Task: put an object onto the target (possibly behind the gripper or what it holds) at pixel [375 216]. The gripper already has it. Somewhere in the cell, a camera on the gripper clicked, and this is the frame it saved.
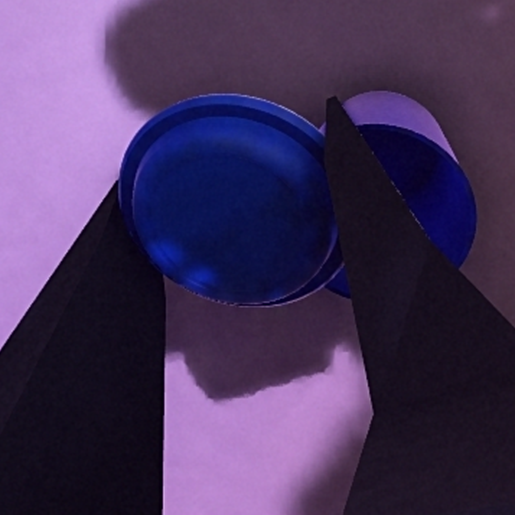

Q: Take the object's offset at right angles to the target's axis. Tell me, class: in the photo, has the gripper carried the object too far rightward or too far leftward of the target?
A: It has carried it too far leftward.

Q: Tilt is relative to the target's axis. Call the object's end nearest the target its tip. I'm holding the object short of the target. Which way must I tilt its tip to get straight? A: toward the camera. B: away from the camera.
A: B
